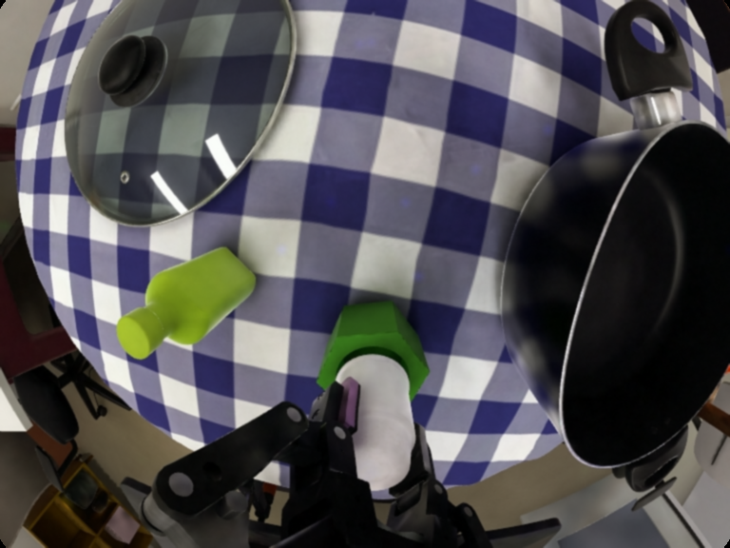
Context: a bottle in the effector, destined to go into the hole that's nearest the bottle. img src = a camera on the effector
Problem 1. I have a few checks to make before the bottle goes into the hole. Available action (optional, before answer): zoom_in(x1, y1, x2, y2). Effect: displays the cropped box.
zoom_in(260, 330, 470, 540)
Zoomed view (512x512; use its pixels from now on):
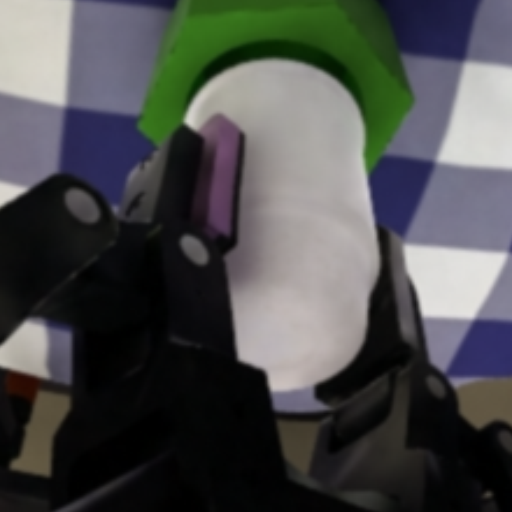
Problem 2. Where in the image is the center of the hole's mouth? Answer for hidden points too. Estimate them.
(274, 118)
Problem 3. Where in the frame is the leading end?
(273, 138)
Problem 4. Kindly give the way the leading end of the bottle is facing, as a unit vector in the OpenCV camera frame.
[0.01, -0.18, 0.98]
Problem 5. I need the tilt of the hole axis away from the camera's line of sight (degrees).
34°
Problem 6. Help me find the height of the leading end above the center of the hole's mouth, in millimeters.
6 mm
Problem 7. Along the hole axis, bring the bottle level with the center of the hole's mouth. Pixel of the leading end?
(273, 125)
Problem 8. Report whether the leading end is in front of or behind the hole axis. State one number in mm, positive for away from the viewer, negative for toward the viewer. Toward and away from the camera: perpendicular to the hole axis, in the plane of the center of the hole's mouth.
2
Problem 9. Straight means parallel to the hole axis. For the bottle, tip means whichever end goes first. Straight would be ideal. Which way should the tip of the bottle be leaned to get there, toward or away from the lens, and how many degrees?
Toward the lens, 4°
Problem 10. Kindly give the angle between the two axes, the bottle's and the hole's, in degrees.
4°
